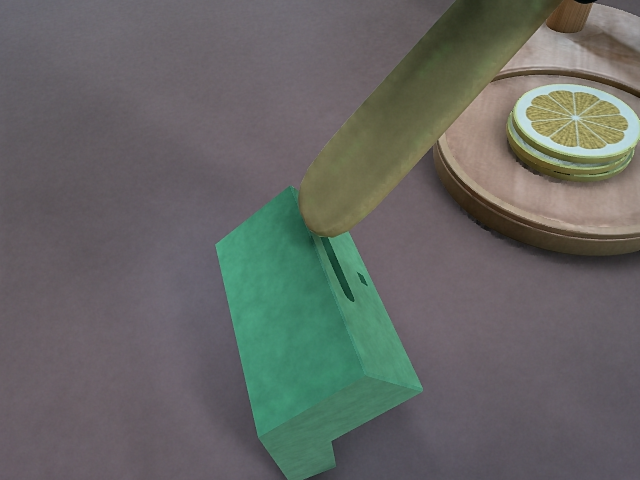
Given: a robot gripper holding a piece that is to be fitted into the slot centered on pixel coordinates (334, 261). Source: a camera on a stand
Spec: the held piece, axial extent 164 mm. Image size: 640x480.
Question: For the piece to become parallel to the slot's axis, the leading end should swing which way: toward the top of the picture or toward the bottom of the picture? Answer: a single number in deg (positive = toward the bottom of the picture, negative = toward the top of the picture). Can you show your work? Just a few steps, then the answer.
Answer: Leading end at (305, 221)
50 mm back along its center line: (455, 55)
If it were straight, that would be at (480, 89)
The difference has a component of 39.8 px toward the top of the picture
At about 4.72 px/mm, that's 39.8 / 4.72 = 8.4 mm
Its rear end leans asin(8.4 / 50) = 10° that way, so its leading end points toward the bottom of the picture
=> -10

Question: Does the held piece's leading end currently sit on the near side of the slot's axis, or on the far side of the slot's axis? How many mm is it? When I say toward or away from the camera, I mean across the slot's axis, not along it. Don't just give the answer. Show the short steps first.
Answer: Leading end at (305, 221), slot at (334, 261)
Gap along the axis ≈ 2.2 mm
Pushed straight in, it lands at (298, 226)
Its miss has a component of 8.3 px to the near side
Scale that way ≈ 1.2 px/mm
Offset = 8.3 / 1.2 = 6.9 mm
=> near side, 6.9 mm

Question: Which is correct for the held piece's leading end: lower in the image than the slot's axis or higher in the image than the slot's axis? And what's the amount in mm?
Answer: higher, 12.9 mm

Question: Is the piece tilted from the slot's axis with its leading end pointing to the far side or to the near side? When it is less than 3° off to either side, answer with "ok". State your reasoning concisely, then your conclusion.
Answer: If it were straight, the piece would be seen about 72° from end-on
It's seen about 67° from end-on
Its rear end leans 72 - 67 = 5° to the near side, so its leading end points to the far side
=> far side
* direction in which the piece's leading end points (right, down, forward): [-0.63, 0.67, 0.39]
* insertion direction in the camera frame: [-0.77, 0.56, 0.30]
